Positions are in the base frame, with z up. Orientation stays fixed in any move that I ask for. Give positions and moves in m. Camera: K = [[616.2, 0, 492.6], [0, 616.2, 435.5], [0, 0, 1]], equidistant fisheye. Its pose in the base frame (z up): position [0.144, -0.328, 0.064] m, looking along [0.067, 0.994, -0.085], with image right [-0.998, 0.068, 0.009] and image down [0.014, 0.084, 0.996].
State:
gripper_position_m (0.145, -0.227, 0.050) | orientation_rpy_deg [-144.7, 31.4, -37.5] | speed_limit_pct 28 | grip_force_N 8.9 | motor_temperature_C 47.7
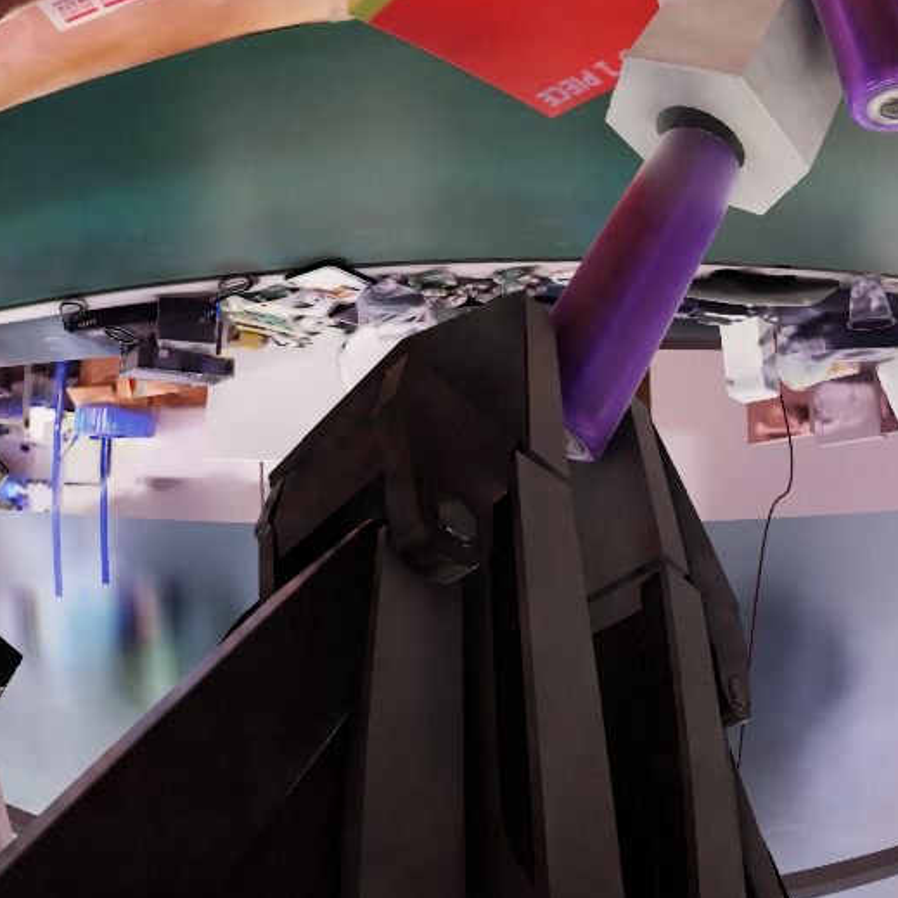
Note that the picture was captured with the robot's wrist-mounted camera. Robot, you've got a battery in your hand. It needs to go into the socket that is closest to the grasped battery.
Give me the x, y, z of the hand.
(0.145, -0.227, 0.050)
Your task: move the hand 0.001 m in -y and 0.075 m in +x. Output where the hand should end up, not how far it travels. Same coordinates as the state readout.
(0.220, -0.228, 0.050)
